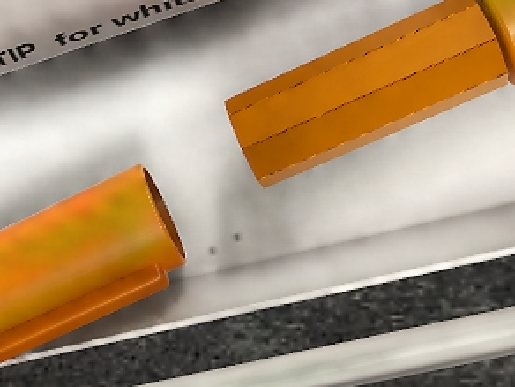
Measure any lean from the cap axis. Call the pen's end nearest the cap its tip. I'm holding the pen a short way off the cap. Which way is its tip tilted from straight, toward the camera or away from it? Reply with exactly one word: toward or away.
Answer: away

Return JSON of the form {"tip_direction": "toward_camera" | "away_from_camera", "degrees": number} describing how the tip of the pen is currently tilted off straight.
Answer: {"tip_direction": "away_from_camera", "degrees": 6}

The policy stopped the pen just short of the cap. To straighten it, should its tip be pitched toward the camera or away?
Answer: Its tip should be pitched toward the camera.

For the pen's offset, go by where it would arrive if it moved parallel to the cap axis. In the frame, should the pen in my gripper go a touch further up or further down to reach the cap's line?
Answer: down

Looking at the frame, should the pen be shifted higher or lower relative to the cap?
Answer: Lower
